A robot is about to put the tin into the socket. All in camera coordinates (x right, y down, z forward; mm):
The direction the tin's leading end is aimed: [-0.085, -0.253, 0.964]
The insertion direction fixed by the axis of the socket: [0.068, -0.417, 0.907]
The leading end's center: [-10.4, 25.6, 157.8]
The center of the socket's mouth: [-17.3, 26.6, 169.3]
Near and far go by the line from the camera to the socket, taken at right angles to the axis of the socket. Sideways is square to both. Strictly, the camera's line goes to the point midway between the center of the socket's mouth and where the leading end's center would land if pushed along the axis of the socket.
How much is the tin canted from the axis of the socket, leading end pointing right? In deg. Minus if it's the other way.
-6

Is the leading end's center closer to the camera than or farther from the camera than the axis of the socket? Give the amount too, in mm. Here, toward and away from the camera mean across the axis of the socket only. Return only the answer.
7 mm closer

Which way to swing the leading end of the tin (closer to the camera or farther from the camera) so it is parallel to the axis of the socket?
closer

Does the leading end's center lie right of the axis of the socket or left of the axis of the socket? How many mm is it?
6 mm right
